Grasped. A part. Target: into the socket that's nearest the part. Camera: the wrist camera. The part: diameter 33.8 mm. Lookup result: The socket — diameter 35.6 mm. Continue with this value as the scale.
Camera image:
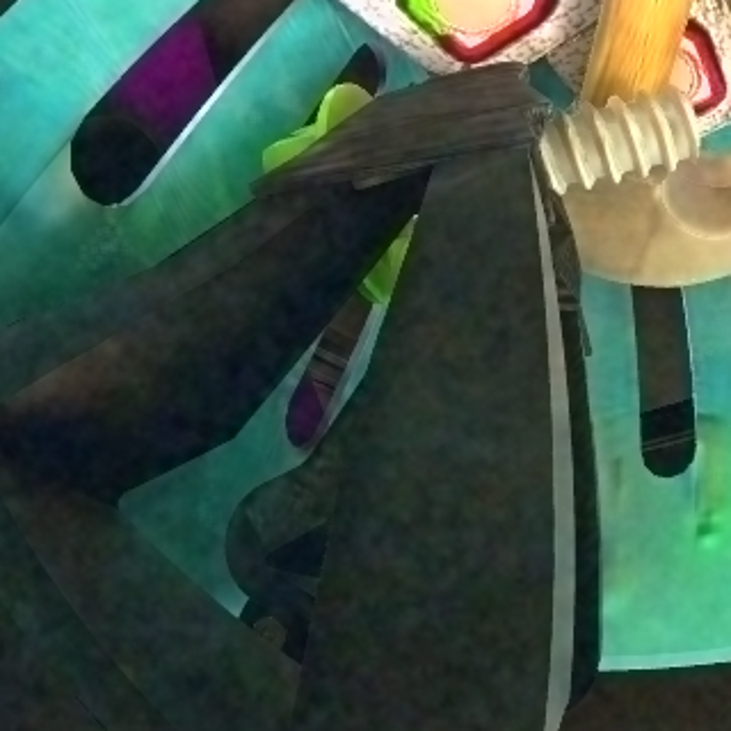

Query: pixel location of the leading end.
x=306, y=208
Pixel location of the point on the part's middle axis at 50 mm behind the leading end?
x=629, y=136
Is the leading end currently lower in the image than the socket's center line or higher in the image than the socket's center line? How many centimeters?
Lower, 0.65 cm
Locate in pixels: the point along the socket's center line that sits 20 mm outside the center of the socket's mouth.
x=188, y=187
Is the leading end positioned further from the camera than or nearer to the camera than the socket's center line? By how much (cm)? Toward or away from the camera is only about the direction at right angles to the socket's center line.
Further, 0.03 cm
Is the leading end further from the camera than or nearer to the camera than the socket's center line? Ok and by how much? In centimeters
Further, 0.03 cm
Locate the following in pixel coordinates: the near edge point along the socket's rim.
x=47, y=210
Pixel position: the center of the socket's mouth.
x=116, y=201
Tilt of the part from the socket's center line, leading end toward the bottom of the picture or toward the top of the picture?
Down
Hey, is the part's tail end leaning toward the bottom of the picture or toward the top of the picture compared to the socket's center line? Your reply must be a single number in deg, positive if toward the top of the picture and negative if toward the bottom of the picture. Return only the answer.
5
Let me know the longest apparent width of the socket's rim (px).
174 px
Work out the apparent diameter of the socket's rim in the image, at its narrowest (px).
127 px
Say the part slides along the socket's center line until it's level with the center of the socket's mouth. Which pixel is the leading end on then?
x=122, y=232
